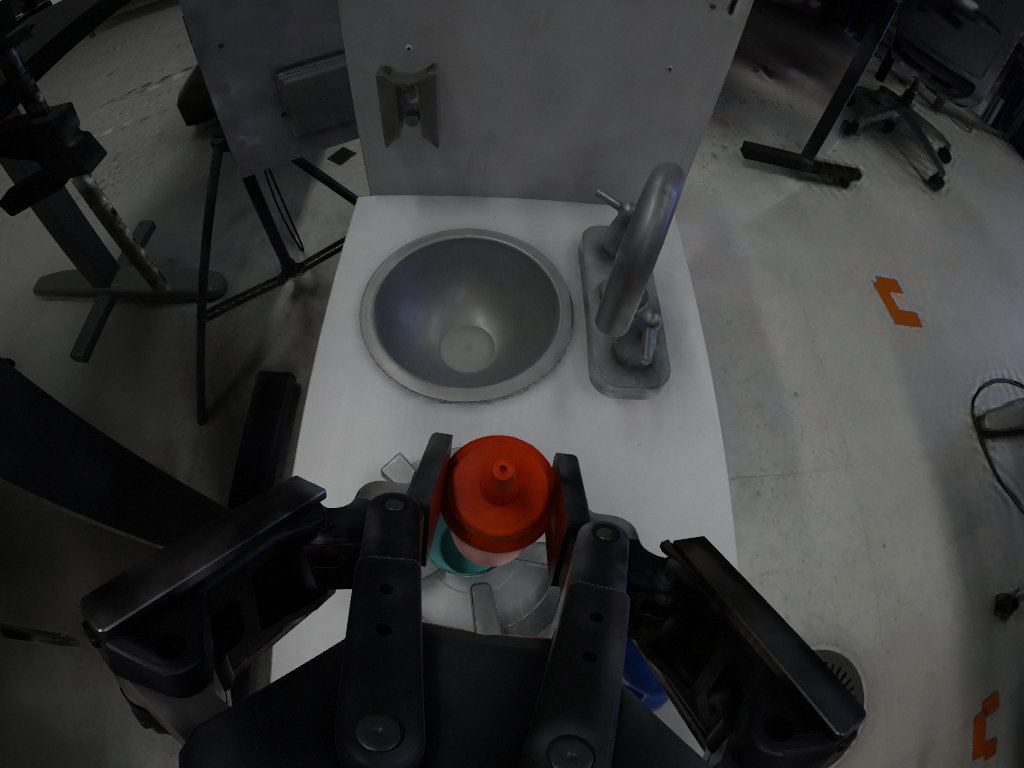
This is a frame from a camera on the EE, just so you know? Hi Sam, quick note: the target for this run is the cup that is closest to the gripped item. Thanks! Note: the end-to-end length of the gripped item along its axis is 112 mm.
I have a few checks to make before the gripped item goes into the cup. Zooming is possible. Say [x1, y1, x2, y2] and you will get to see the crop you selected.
[340, 350, 630, 640]
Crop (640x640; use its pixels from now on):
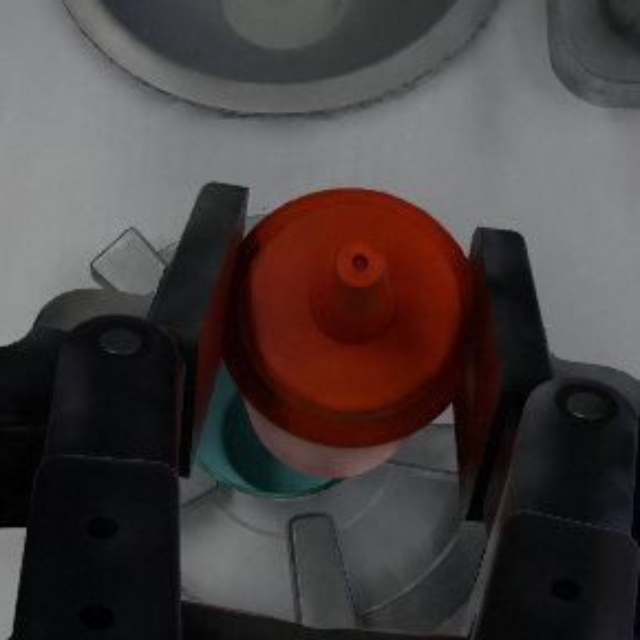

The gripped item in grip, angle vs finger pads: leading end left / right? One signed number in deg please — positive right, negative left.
1

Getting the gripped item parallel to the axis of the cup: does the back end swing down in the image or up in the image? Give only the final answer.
up

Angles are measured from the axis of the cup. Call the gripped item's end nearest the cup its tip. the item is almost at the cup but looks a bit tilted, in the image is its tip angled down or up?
its tip is angled up.

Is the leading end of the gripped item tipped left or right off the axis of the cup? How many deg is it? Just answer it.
1 deg left

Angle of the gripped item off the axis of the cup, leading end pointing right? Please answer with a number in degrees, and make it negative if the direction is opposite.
-1

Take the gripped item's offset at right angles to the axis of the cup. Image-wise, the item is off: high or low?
Low

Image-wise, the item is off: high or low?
Low

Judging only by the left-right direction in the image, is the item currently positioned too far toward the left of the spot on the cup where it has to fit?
No

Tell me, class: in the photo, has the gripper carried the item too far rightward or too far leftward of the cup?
It has carried it too far rightward.

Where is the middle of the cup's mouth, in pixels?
(280, 385)

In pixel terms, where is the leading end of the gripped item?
(332, 393)

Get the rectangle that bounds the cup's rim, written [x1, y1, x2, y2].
[171, 281, 389, 493]

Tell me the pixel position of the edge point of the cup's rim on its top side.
(283, 281)

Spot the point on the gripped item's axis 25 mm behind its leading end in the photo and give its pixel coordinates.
(335, 377)

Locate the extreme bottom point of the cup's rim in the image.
(277, 493)

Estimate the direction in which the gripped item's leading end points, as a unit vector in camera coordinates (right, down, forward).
[-0.07, 0.40, 0.92]

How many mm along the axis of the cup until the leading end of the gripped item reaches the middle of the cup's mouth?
Can't tell exactly from nearly end-on: about 0 to 23 mm. A side view would settle it.

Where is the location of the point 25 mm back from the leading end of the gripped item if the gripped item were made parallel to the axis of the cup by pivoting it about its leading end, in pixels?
(334, 367)

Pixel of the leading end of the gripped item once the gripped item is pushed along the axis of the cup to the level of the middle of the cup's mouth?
(331, 400)
